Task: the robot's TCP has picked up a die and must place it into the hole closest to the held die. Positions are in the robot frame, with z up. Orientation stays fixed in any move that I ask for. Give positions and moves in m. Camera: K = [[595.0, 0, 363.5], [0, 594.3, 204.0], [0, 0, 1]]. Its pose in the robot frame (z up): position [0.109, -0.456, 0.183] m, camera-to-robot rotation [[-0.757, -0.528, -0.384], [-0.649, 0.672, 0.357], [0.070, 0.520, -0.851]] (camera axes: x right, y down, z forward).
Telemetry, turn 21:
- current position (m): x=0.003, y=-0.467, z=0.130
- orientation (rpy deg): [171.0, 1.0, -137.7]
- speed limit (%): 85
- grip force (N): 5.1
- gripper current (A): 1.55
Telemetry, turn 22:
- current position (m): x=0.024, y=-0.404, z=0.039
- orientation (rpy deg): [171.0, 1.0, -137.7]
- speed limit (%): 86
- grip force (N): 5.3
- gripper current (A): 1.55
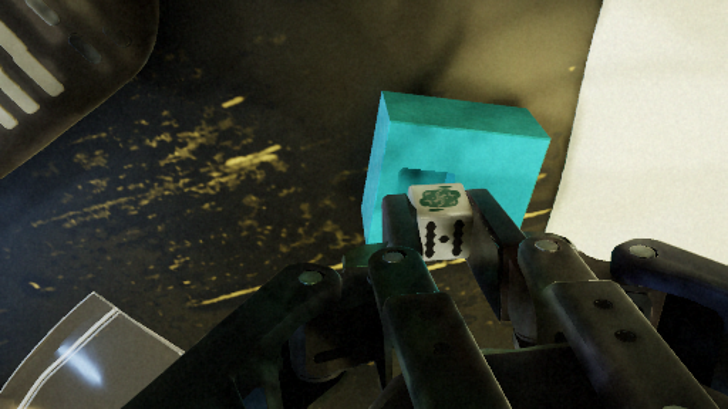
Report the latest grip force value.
5.3 N
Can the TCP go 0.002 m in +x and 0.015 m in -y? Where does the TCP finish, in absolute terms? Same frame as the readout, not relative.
x=0.026, y=-0.419, z=0.039
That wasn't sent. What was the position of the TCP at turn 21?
x=0.003, y=-0.467, z=0.130
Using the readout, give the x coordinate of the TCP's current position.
0.024 m
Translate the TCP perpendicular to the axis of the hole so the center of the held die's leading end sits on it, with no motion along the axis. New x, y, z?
x=0.023, y=-0.401, z=0.039
